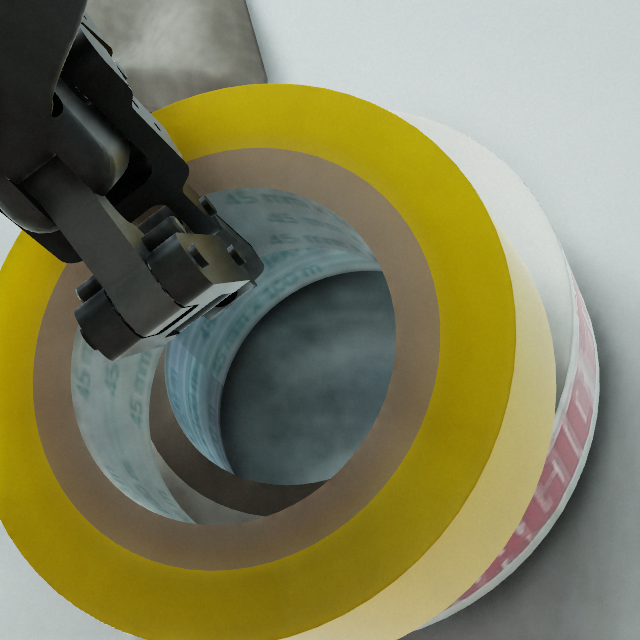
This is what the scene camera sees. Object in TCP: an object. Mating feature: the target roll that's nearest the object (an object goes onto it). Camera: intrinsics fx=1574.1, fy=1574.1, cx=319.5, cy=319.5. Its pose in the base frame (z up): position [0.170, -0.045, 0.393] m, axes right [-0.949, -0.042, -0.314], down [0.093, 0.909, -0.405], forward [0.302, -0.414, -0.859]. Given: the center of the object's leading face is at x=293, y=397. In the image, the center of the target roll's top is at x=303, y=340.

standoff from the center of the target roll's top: 15.6 mm
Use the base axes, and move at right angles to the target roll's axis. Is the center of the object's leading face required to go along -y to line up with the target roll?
yes
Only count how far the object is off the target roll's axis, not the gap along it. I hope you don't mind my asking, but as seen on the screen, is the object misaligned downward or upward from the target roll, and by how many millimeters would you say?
Downward, 22.4 mm
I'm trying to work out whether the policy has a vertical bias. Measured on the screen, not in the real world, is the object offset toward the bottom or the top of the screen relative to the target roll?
Bottom
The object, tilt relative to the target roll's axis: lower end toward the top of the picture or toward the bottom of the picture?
up
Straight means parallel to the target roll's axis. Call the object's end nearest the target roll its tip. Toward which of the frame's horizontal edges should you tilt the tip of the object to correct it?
Toward the bottom edge
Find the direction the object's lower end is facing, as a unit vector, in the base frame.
[-0.02, -0.12, -0.99]
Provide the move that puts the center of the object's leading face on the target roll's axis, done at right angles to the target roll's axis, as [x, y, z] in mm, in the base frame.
[3.7, -22.3, 0.0]
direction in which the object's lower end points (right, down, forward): [0.34, 0.29, 0.90]
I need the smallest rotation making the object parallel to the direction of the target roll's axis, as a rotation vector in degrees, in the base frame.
[7, -1, 0]
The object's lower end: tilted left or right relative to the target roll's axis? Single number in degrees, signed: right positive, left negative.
2
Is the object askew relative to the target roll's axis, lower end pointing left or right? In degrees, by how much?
right, 2 degrees
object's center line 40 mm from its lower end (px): x=229, y=352
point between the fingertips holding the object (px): x=185, y=226
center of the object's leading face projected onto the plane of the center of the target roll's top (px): x=313, y=419
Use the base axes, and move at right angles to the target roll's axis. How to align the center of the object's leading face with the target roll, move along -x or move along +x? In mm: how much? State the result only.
+x, 3.7 mm
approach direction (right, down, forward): [0.31, 0.41, 0.86]
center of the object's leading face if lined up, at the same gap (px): x=283, y=315
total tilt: 7 degrees
